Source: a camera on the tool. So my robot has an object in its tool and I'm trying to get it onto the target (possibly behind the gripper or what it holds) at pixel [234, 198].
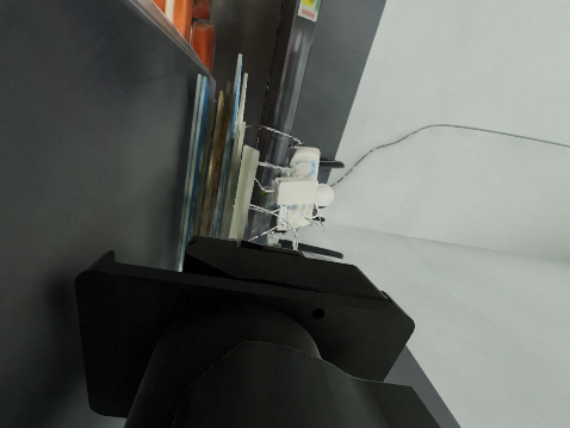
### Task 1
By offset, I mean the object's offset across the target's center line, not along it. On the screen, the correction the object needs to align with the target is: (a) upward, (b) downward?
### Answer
(a) upward
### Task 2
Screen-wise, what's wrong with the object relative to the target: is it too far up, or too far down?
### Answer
It's too far down on the screen.
